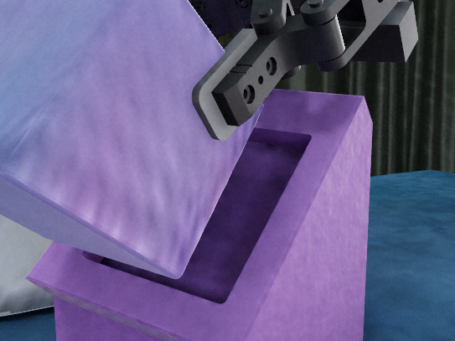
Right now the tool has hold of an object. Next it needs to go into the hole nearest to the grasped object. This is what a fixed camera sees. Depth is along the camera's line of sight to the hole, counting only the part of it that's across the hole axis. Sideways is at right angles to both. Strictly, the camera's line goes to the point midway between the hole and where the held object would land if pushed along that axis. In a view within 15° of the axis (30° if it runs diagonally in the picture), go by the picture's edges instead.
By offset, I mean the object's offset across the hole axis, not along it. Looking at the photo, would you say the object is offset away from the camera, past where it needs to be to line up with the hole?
Yes

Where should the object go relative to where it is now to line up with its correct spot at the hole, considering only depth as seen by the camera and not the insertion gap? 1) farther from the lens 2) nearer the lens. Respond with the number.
2

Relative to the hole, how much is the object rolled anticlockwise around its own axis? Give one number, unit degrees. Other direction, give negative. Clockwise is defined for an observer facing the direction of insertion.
0

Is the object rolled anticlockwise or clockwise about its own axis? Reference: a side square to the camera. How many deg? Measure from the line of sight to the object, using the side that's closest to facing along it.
Anticlockwise, 21 degrees

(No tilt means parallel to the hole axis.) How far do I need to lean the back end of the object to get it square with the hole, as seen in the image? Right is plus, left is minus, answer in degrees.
7°

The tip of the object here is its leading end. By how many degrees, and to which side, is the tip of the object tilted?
7° to the right

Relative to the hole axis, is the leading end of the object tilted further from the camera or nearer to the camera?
Further

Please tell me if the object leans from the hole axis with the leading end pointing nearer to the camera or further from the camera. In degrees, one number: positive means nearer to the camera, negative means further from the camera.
-2

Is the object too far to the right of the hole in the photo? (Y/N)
N

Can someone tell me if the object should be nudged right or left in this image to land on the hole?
It should be nudged right.
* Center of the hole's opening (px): (197, 195)
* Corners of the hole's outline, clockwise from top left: (178, 117), (313, 135), (223, 305), (79, 256)
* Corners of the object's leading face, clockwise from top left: (139, 94), (266, 105), (181, 281), (50, 240)
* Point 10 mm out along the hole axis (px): (185, 180)
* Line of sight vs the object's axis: 50 degrees
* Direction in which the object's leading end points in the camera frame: [0.35, 0.51, 0.79]
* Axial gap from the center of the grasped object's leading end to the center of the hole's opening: 13.1 mm
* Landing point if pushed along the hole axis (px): (174, 192)
